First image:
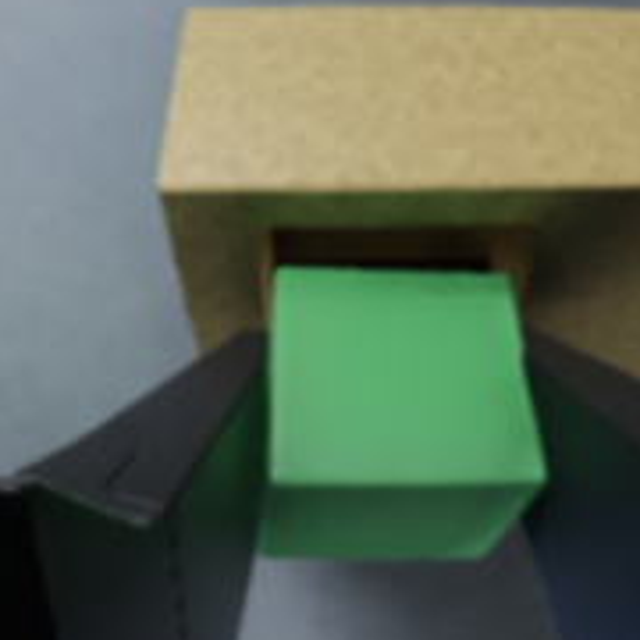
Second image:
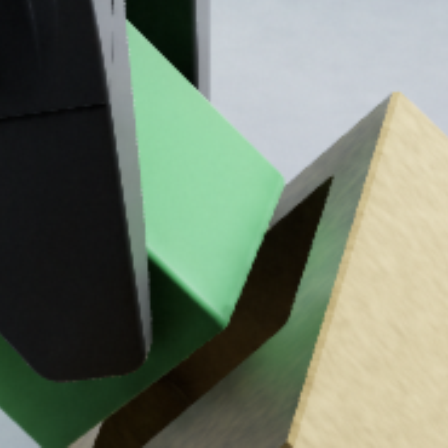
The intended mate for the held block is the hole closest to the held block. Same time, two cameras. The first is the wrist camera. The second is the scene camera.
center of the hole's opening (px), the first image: [394, 298]
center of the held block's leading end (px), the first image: [380, 319]
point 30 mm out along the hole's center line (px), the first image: [406, 515]
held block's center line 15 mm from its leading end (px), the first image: [386, 420]
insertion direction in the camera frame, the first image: [0.01, -0.73, 0.69]
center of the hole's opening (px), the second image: [204, 337]
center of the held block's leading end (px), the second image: [180, 327]
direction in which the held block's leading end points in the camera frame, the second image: [0.71, 0.69, 0.11]
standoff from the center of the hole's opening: 1.9 mm
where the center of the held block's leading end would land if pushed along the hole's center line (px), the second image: [194, 340]
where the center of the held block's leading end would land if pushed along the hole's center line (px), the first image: [379, 307]
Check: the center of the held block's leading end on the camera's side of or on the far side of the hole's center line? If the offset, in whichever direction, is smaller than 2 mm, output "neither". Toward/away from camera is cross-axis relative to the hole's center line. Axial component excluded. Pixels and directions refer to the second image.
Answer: far side
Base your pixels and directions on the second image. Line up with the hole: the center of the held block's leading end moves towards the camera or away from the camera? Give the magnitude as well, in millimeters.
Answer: 2.5 mm towards
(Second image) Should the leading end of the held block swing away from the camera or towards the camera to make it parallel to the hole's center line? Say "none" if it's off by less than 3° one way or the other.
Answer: none
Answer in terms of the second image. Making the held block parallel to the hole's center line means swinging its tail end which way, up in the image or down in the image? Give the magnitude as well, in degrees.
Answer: 0.9° down
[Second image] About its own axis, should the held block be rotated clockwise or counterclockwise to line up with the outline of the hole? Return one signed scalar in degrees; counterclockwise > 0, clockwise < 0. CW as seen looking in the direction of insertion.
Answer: +6.4
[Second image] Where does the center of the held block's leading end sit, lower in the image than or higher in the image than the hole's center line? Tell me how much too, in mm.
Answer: 1.0 mm lower
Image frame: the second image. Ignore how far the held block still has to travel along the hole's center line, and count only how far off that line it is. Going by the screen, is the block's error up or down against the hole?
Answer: The error is down on the screen.
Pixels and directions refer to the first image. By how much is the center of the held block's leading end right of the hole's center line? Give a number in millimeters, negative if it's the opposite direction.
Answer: -2.0
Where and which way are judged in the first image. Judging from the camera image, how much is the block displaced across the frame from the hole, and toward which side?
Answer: 2.0 mm toward the left
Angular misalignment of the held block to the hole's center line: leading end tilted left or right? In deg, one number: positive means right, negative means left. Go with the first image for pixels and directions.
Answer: -0.8
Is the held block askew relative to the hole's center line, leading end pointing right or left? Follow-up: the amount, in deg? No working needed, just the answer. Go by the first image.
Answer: 0.8° left
